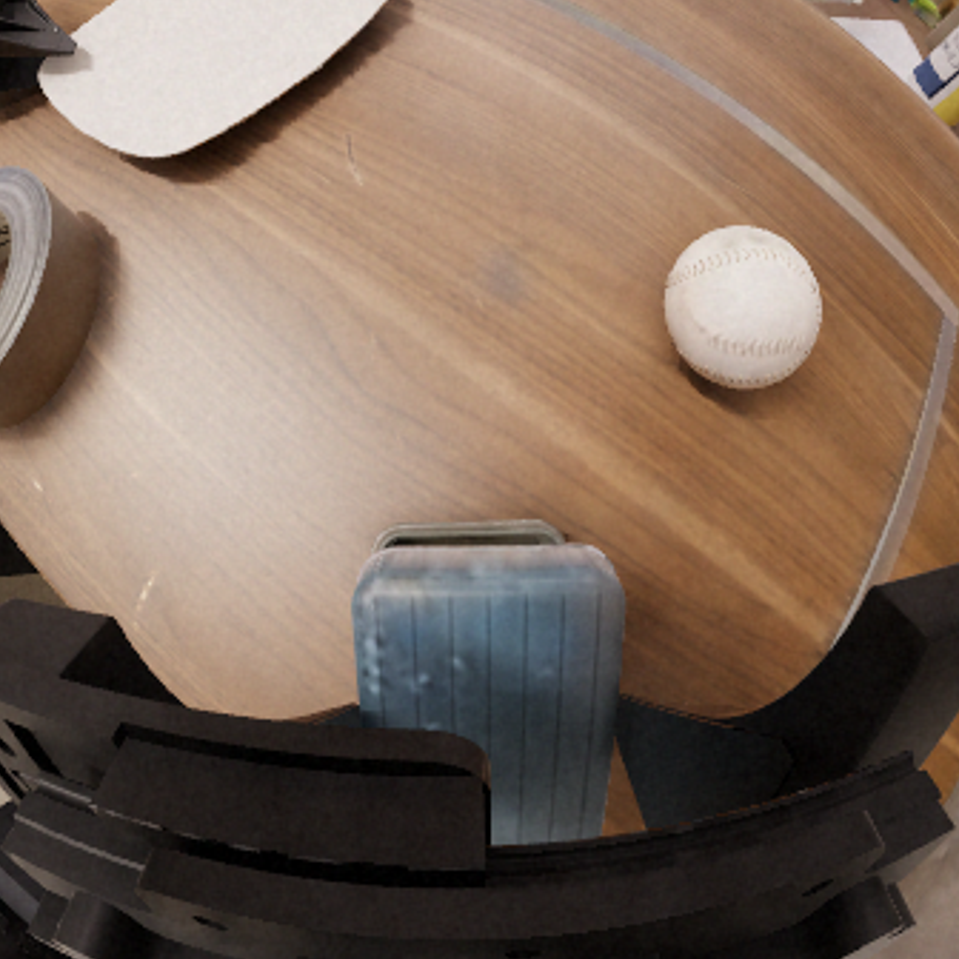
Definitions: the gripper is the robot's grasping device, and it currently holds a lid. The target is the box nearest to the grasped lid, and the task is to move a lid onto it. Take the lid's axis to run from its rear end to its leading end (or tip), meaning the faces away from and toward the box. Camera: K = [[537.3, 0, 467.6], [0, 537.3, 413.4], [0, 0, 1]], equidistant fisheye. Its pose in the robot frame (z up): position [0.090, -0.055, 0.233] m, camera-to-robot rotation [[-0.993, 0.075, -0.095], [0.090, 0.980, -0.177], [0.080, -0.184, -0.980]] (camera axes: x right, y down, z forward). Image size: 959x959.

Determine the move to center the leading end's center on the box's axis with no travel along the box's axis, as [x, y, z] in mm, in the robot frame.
[0.3, -4.3, 0.0]
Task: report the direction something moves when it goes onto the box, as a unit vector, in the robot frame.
[0.00, 0.00, -1.00]
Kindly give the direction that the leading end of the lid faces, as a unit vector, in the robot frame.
[-0.10, -0.17, -0.98]
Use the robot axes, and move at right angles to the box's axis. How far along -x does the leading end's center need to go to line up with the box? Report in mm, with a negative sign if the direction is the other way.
-0.3
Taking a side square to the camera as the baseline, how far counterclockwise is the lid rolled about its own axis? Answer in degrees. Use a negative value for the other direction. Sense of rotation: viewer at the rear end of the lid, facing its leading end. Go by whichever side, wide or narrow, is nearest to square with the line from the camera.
-2
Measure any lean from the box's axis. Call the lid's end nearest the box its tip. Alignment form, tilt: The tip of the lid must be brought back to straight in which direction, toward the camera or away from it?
The tip must be brought back 9° away from the camera.
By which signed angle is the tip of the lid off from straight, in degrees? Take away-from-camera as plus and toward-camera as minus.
-9°
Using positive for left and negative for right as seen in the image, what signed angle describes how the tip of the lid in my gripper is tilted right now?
-8°
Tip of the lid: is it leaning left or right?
Right.
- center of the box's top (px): [474, 673]
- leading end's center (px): [487, 719]
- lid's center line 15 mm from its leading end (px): [489, 744]
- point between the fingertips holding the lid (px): [488, 715]
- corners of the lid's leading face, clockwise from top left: [355, 545], [616, 541], [591, 836], [382, 840]
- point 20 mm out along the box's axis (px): [479, 688]
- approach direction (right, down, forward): [-0.08, 0.18, 0.98]
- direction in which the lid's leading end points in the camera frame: [0.01, 0.01, 1.00]
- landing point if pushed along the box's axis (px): [476, 683]
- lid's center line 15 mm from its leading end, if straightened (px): [493, 736]
